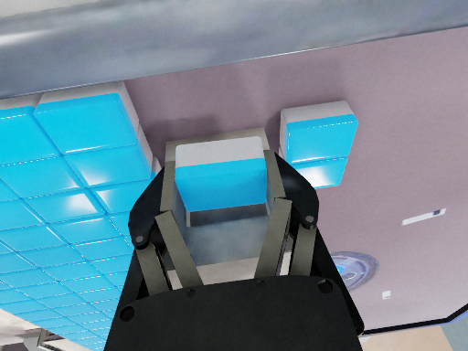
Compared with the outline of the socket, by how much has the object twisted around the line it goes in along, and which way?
Clockwise, 2°.
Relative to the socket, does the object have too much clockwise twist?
Yes.
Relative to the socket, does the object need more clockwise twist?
No.
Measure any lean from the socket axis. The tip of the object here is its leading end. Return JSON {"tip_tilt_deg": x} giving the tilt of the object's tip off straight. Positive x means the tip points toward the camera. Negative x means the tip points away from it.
{"tip_tilt_deg": -4}
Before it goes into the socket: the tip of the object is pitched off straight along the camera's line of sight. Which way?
Away from the lens
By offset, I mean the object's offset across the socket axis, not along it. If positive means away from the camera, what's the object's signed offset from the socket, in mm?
+8 mm
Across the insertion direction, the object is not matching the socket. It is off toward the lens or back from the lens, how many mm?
Back from the lens, 8 mm.
